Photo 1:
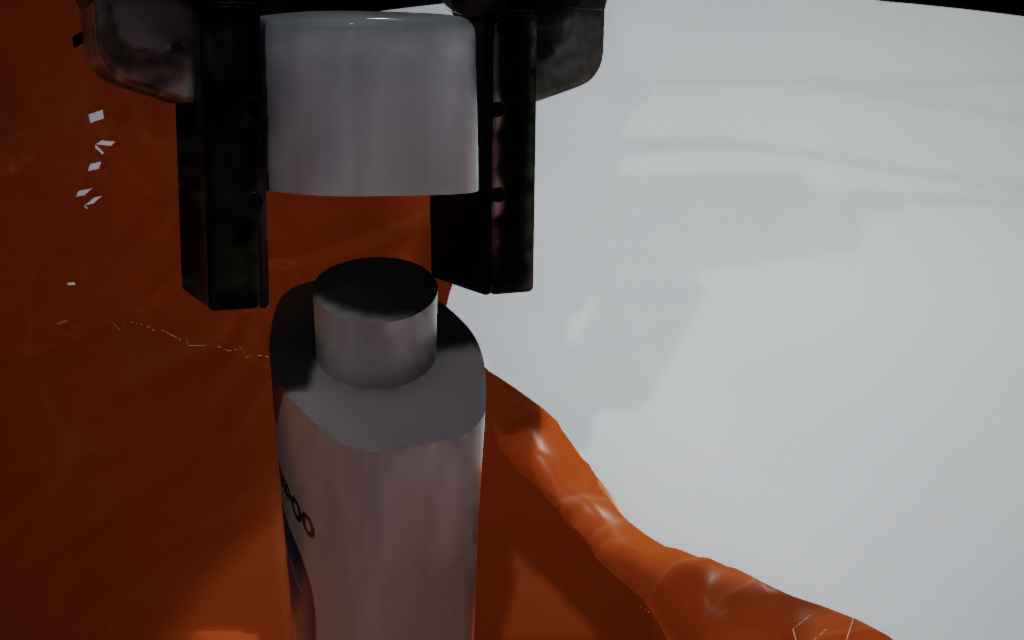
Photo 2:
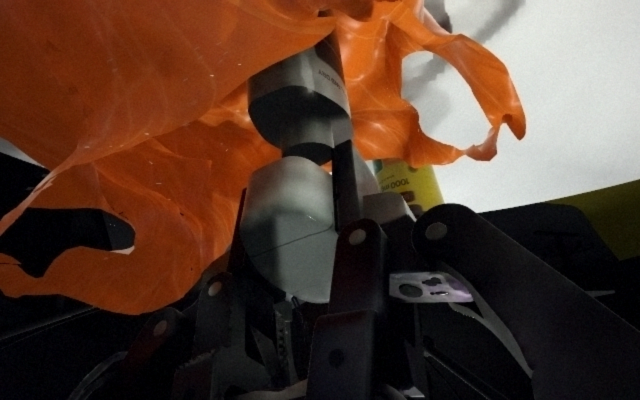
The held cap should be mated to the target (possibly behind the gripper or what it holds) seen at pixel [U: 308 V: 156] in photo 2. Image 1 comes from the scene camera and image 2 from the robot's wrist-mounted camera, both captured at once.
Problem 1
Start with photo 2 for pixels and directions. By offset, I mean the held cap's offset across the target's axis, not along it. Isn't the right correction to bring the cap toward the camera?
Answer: Yes
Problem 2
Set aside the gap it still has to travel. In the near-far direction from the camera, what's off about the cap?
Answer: It's too far from the camera.
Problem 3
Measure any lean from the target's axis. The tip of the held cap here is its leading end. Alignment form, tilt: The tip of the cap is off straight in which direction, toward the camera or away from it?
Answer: The tip is off straight by 24° away from the camera.
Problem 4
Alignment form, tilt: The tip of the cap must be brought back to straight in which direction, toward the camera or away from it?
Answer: The tip must be brought back 24° toward the camera.
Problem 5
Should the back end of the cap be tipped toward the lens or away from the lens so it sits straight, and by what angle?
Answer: Away from the lens, 24°
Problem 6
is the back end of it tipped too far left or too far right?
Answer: left
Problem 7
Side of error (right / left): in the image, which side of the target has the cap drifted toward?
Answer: Left
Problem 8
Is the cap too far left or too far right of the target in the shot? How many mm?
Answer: Left, 2.0 mm
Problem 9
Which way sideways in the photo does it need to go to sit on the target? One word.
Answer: right
